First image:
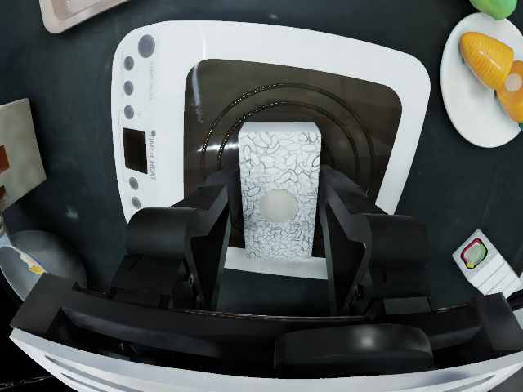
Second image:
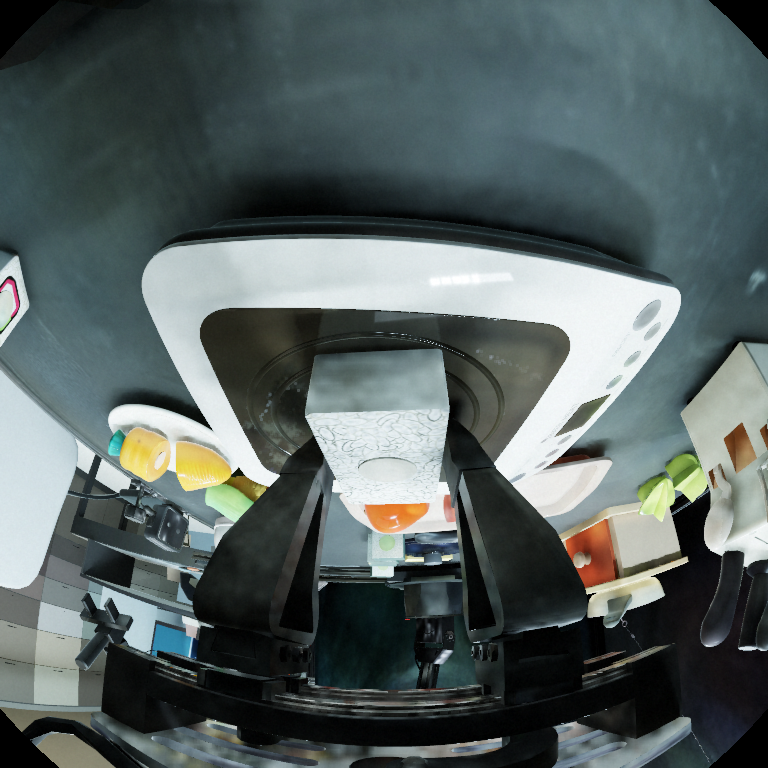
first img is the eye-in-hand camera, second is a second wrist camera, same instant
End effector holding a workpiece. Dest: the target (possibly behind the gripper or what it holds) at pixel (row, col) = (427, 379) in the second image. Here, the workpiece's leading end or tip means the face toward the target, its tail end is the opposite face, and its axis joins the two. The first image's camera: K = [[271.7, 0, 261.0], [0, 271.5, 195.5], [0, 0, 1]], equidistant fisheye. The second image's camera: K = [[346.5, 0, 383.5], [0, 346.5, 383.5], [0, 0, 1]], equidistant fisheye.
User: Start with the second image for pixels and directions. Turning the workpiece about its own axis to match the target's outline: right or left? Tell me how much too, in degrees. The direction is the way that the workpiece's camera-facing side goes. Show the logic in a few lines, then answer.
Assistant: Across its leading end, its midline runs from (336, 420) to (436, 416)
Matched to the target, that would run from (335, 416) to (436, 420)
So it's rolled about 8° left
Answer: 8 deg right

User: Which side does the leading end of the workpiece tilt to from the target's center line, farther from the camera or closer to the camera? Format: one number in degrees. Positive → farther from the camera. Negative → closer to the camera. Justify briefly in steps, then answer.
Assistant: Leading end at (386, 418)
20 mm back along its center line: (385, 469)
If it were straight, that would be at (386, 469)
The difference has a component of 0.1 px closer to the camera
At about 1.21 px/mm, that's 0.1 / 1.21 = 0.1 mm
Its tail end leans asin(0.1 / 20) = 0° that way
Answer: 0

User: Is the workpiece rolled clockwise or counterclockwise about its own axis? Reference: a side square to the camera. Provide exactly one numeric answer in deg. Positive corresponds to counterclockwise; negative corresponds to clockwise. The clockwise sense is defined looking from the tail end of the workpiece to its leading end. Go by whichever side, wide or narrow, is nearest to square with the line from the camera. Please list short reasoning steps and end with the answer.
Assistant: Across its leading end, its midline runs from (336, 420) to (436, 416)
Square to the camera, that would run from (335, 418) to (436, 418)
So it's rolled about 4° counterclockwise
Answer: 4

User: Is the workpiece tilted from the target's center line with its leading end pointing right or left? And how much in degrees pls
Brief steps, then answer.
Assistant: Leading end at (386, 418)
20 mm back along its center line: (385, 469)
If it were straight, that would be at (386, 469)
The difference has a component of 0.2 px left
At about 3.04 px/mm, that's 0.2 / 3.04 = 0.1 mm
Its tail end leans asin(0.1 / 20) = 0° that way
Answer: 0 deg

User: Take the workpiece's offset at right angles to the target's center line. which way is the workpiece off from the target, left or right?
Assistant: right

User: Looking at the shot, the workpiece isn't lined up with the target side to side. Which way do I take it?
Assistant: Left

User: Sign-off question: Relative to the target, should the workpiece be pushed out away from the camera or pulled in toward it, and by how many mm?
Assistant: Out away from the camera, 7.0 mm

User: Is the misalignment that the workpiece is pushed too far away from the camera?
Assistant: No
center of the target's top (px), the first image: (284, 173)
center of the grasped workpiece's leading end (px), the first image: (279, 185)
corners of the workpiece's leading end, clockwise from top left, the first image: (243, 122), (315, 122), (308, 237), (249, 236)
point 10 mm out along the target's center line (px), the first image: (285, 181)
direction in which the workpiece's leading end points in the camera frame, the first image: [0.06, -0.47, 0.88]
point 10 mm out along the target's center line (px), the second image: (379, 450)
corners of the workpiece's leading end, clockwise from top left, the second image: (313, 353), (442, 347), (432, 459), (351, 461)
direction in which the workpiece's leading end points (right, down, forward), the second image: [0.01, -0.79, 0.62]
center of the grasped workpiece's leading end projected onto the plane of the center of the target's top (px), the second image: (386, 417)
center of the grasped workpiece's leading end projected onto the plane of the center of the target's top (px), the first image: (279, 184)

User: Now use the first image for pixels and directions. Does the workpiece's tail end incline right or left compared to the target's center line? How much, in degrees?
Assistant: 0 deg
